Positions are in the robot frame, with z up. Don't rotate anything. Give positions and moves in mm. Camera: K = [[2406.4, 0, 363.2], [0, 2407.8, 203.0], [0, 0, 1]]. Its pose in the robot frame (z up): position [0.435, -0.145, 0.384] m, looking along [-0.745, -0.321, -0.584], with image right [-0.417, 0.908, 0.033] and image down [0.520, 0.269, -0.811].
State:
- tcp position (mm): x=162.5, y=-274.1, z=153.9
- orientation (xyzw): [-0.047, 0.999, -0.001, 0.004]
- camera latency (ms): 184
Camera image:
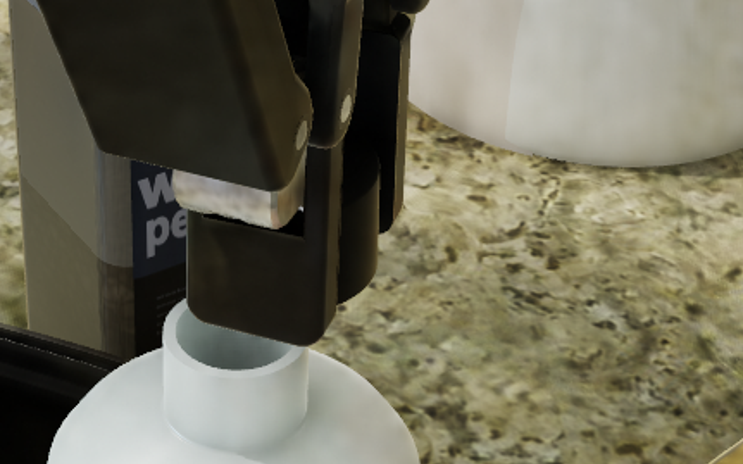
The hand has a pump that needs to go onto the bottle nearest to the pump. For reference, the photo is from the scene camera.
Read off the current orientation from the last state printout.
[-0.047, 0.999, -0.001, 0.004]

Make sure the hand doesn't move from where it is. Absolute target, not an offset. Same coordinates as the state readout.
x=162.5, y=-274.1, z=153.9
